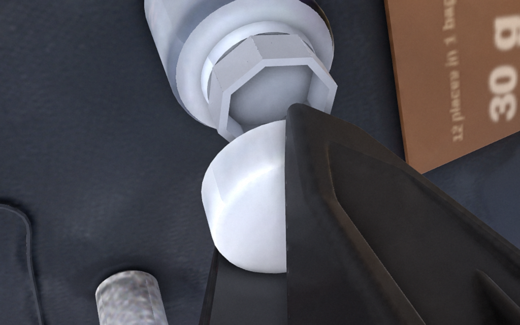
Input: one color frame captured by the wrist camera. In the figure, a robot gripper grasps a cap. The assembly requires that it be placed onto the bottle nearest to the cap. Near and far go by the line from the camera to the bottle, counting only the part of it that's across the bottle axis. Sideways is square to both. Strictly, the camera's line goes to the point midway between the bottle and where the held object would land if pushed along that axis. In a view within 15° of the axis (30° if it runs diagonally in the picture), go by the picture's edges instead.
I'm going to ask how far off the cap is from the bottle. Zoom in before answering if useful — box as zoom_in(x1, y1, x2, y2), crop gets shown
zoom_in(100, 35, 390, 325)
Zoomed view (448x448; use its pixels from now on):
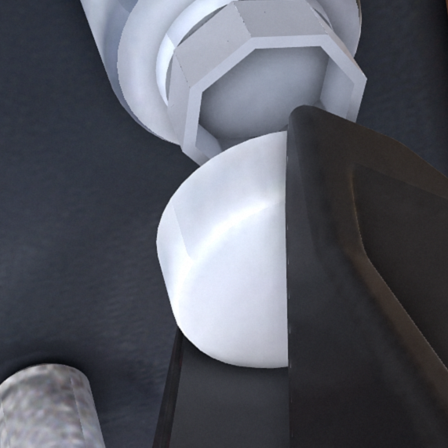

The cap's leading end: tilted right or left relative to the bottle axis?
Right

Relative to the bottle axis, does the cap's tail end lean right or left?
Left

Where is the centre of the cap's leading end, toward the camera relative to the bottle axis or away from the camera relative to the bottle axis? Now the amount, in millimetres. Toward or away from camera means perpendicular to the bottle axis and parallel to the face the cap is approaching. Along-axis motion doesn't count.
Away, 7 mm

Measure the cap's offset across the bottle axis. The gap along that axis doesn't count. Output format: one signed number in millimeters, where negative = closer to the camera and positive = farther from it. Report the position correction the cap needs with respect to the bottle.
-7

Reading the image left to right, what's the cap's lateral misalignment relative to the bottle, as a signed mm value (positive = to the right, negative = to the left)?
-5 mm

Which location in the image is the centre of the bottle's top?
(274, 115)

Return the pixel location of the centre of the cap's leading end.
(275, 216)

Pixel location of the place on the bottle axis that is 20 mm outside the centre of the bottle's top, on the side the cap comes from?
(338, 238)

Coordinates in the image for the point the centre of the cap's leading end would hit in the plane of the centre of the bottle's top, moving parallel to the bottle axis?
(254, 172)

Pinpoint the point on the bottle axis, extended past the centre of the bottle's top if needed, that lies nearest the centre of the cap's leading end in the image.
(297, 158)
